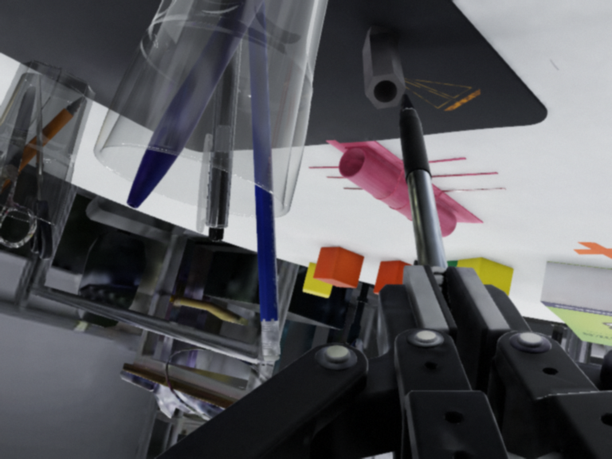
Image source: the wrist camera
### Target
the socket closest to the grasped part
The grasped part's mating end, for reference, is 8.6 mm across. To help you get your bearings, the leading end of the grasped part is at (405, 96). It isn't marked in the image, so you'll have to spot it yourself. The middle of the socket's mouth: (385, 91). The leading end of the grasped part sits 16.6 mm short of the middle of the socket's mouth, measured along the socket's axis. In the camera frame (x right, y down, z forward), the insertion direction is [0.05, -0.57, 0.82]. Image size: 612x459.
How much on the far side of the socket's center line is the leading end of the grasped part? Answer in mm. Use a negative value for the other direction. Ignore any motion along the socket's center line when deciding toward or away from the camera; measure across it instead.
-3.2
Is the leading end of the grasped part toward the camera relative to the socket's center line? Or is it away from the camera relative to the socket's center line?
toward
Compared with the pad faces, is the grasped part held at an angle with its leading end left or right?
right
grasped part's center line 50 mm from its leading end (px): (414, 153)
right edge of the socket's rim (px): (397, 89)
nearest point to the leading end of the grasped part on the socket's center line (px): (387, 106)
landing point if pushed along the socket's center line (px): (402, 81)
